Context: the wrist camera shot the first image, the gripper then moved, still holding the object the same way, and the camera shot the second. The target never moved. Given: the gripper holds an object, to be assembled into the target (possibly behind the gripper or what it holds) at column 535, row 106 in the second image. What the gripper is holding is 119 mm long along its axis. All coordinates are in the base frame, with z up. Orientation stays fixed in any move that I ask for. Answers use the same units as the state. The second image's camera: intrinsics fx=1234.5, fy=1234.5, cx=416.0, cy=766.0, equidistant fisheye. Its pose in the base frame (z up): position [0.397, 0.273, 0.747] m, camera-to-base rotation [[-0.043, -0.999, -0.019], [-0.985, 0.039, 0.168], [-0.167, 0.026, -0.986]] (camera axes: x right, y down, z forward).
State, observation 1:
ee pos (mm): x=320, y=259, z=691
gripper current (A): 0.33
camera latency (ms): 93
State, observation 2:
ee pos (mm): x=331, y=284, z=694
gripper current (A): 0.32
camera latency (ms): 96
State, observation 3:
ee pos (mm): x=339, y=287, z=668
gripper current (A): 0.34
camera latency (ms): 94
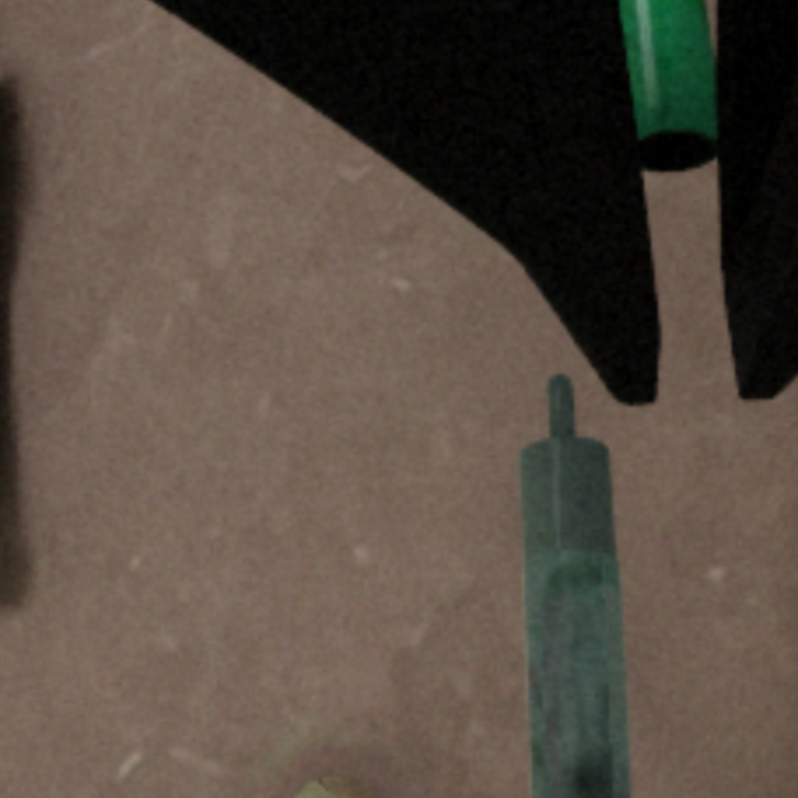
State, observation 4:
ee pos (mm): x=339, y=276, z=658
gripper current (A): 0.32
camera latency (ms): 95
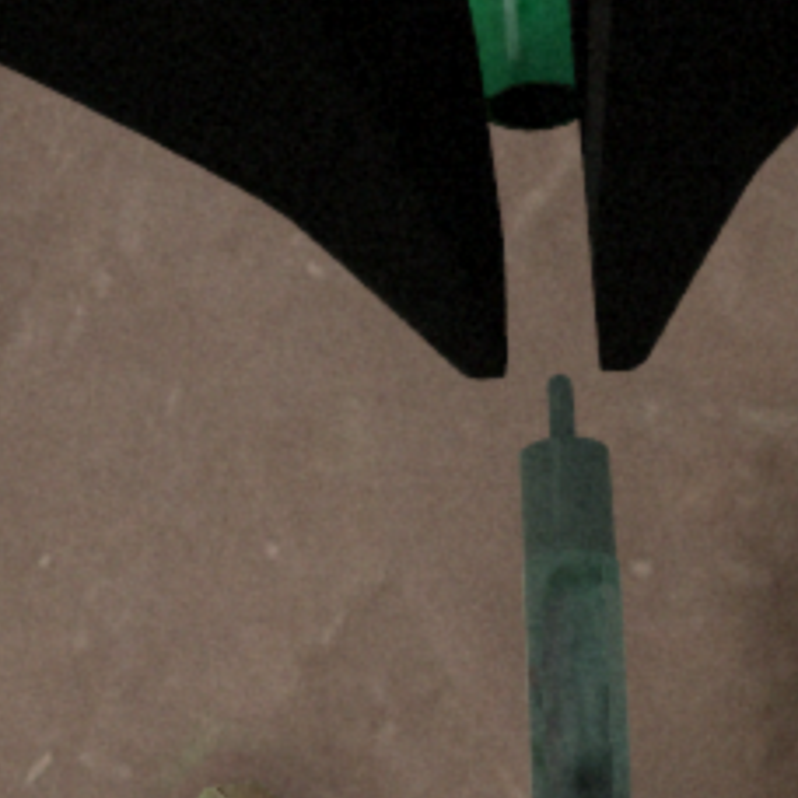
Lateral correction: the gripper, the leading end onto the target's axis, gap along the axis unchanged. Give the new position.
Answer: x=339, y=276, z=666

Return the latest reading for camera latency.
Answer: 95 ms

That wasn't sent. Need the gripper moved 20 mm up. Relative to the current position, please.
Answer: x=0, y=0, z=20

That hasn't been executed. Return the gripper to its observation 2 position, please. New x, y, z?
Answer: x=331, y=284, z=694
